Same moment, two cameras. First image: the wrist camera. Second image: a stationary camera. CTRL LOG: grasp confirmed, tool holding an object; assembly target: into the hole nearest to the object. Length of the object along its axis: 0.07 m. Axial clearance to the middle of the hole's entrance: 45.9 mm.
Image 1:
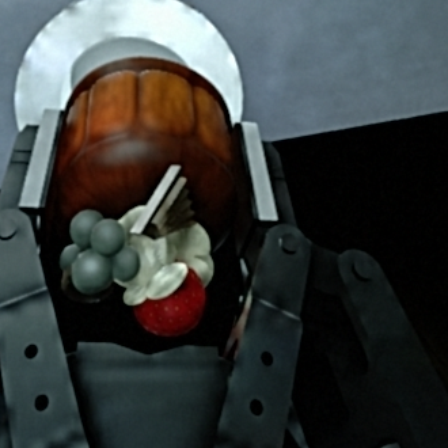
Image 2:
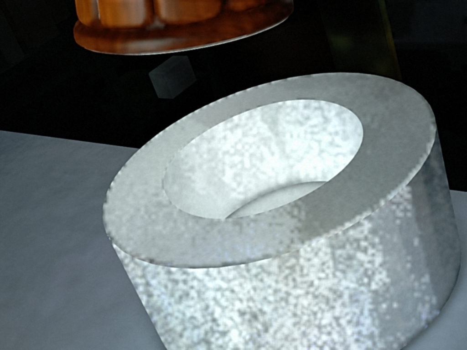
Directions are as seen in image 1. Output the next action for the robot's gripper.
Tilt the object's rear end 3° right and 12° toward the camera, pivoting on its leading end. Move the object 6.5 mm left and 5.5 mm away from the camera. Then push it straight in.

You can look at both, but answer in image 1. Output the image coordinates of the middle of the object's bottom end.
(146, 130)

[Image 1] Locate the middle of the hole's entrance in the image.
(130, 104)

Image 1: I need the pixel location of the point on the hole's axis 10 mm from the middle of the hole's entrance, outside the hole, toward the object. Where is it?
(130, 111)

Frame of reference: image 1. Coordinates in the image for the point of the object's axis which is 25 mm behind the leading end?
(144, 174)

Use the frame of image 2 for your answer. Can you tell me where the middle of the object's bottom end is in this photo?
(185, 25)

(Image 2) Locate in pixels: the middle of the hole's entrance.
(260, 152)

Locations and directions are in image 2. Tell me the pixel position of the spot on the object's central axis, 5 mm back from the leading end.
(182, 7)

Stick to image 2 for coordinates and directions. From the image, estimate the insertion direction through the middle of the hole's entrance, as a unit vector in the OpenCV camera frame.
[0.31, 0.82, 0.48]

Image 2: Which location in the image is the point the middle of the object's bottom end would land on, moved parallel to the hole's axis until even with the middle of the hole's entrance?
(235, 158)

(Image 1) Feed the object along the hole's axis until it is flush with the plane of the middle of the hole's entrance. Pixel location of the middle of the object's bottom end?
(144, 92)

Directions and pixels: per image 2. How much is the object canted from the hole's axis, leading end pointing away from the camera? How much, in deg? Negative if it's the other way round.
-4

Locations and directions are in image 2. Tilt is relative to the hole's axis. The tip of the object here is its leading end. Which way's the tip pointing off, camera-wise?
Toward the camera.

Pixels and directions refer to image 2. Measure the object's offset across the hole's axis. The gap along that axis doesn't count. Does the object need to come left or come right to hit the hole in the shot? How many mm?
Right, 8.2 mm
